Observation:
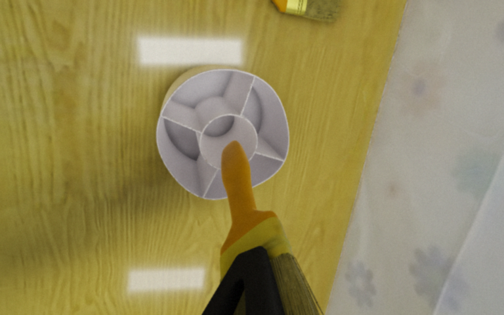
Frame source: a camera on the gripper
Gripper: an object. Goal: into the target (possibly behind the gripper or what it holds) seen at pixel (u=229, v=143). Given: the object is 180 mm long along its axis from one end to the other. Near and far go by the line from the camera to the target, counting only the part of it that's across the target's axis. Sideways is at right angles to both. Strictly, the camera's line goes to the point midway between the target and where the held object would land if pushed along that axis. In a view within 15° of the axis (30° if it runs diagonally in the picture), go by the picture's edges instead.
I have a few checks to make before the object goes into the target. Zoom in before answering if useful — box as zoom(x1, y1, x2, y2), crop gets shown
zoom(160, 80, 270, 190)
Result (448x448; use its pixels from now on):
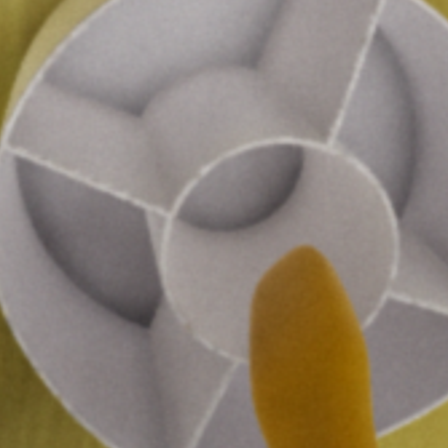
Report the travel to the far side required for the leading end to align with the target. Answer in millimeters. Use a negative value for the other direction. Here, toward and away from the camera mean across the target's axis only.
+0.3
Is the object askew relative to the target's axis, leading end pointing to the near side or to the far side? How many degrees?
near side, 3°
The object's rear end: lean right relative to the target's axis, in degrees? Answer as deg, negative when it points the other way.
-7
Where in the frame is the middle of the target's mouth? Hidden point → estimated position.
(282, 256)
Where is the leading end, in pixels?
(287, 266)
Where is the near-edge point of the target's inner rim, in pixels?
(226, 158)
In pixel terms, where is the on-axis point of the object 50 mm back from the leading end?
(311, 384)
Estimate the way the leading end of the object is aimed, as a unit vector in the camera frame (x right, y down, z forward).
[-0.15, -0.44, 0.89]
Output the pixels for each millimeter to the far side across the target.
4.4
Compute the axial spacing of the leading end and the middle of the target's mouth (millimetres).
7.7 mm
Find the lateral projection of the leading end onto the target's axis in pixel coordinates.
(288, 267)
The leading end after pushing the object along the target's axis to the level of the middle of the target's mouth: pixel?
(281, 255)
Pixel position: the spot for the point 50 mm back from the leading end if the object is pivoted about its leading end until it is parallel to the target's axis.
(337, 354)
